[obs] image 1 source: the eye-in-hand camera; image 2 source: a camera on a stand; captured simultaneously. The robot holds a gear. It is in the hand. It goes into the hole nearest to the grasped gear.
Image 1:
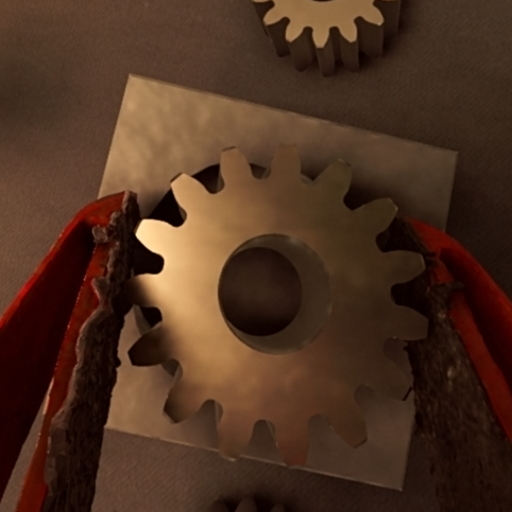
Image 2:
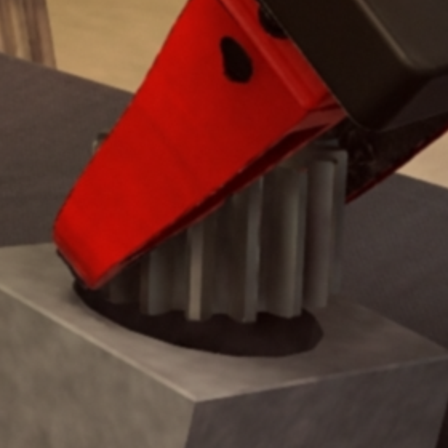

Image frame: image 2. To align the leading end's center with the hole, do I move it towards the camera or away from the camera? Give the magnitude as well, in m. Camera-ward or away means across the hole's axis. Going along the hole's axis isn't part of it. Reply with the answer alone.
0.000 m
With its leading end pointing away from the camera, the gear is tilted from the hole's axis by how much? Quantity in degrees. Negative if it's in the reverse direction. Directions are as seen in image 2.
-1
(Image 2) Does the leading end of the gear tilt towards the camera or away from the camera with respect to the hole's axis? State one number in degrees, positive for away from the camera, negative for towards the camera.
-1
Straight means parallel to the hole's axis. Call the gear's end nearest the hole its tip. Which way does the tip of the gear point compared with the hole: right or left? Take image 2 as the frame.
Right
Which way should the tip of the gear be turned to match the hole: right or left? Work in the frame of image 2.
Left
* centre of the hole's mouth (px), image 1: (248, 278)
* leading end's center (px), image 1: (259, 290)
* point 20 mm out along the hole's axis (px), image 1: (267, 300)
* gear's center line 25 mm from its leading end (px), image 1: (275, 292)
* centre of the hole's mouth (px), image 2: (199, 306)
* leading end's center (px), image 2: (215, 285)
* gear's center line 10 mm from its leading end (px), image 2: (217, 229)
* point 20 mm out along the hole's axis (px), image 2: (224, 196)
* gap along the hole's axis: 0.004 m
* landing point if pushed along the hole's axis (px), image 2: (210, 308)
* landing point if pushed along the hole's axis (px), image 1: (255, 286)
